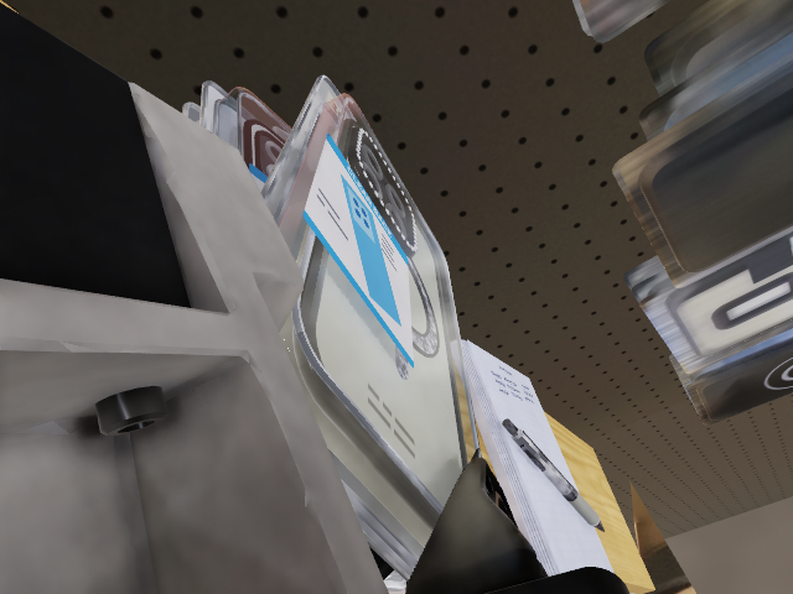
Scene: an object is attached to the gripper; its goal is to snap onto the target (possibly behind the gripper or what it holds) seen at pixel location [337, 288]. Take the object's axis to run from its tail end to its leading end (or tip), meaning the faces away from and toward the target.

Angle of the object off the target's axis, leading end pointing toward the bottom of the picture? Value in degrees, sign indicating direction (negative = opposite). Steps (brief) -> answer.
Leading end at (373, 269)
10 mm back along its center line: (397, 257)
If it were straight, that would be at (395, 255)
The difference has a component of 3.3 px toward the bottom of the picture
At about 2.85 px/mm, that's 3.3 / 2.85 = 1.2 mm
Its tail end leans asin(1.2 / 10) = 7° that way, so its leading end points toward the top of the picture
Answer: -7

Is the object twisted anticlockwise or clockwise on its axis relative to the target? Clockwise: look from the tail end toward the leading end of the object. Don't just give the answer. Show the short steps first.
Across its leading end, its midline runs from (285, 141) to (439, 366)
Matched to the target, that would run from (281, 170) to (433, 334)
So it's rolled about 19° clockwise
Answer: Clockwise

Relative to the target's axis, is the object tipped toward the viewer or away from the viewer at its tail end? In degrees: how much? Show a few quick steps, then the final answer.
Leading end at (373, 269)
10 mm back along its center line: (397, 257)
If it were straight, that would be at (395, 255)
The difference has a component of 0.8 px away from the viewer
At about 0.9 px/mm, that's 0.8 / 0.9 = 0.9 mm
Its tail end leans asin(0.9 / 10) = 5° that way, so its leading end points toward the viewer
Answer: Away, 5°
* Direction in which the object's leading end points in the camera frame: [-0.87, 0.41, 0.27]
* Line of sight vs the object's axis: 74°
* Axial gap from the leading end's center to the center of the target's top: 16.0 mm
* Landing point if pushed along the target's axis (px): (339, 291)
